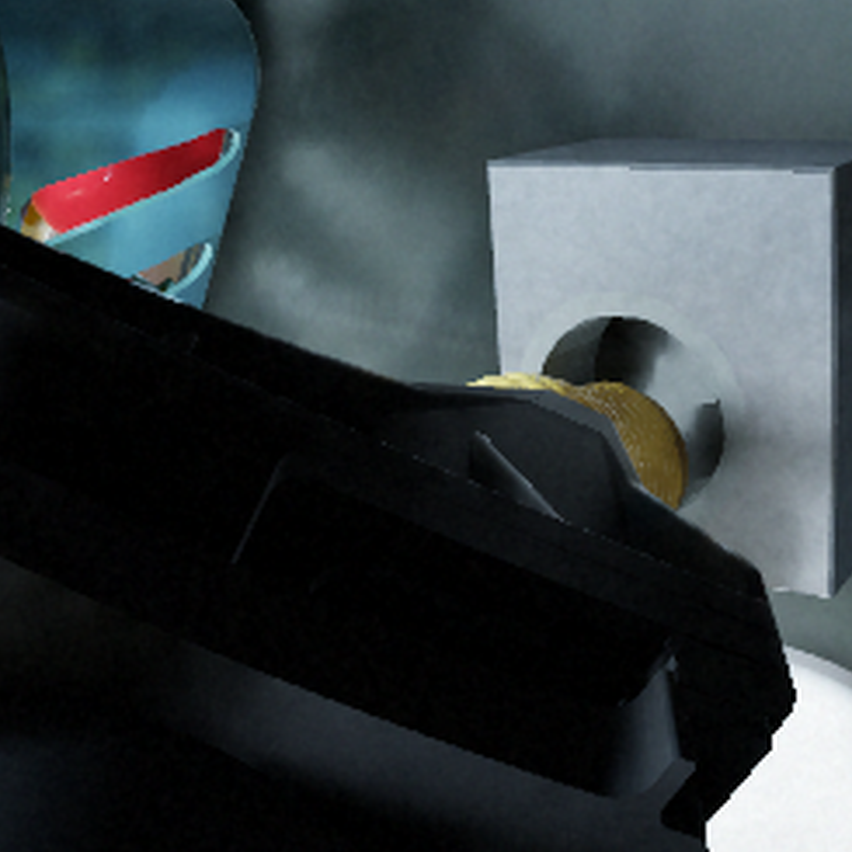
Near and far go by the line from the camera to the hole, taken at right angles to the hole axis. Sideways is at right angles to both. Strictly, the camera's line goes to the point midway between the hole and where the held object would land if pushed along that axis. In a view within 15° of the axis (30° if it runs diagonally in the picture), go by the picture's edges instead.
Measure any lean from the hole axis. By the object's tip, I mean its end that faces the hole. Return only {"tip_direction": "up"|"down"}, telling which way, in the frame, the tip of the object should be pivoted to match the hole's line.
{"tip_direction": "up"}
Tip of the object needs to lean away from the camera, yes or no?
Yes
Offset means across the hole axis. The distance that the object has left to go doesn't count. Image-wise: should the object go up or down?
Up
